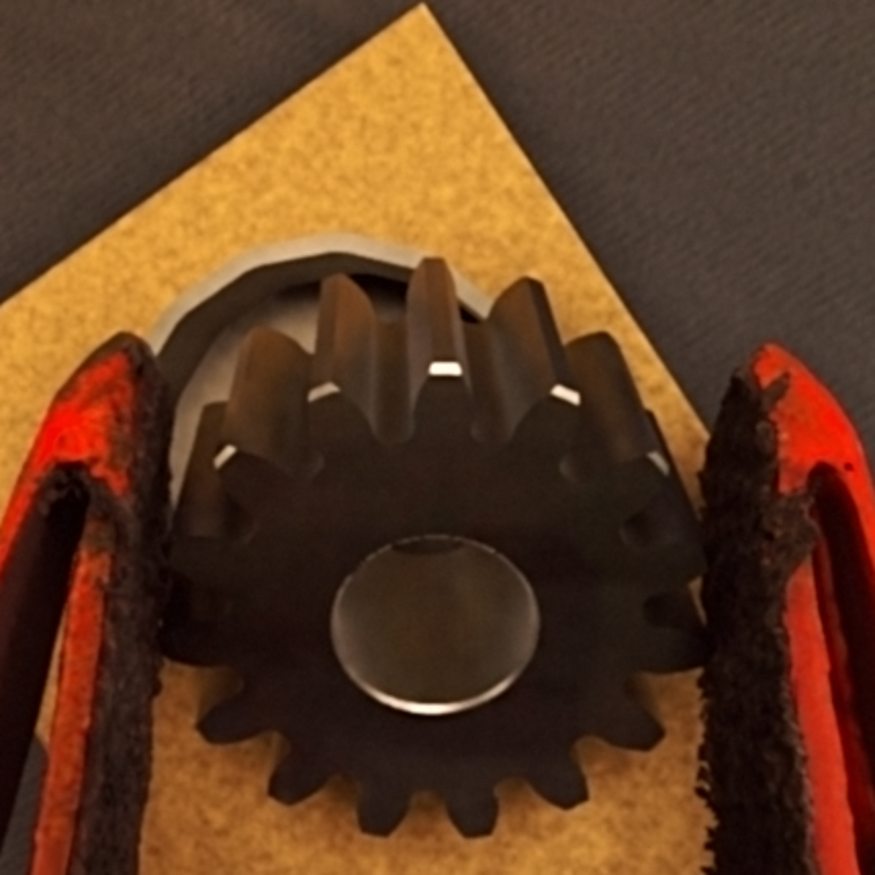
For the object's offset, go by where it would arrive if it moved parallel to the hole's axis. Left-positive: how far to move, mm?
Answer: 11.7 mm
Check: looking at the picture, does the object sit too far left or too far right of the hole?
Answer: Too far right
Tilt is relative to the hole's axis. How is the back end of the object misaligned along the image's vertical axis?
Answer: Tilted down
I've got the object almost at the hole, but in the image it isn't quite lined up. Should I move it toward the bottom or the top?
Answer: top
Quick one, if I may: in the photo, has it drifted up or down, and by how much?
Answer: Down, 1.6 mm
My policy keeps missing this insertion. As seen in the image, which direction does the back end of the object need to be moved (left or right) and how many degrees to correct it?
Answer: Left, 8 degrees
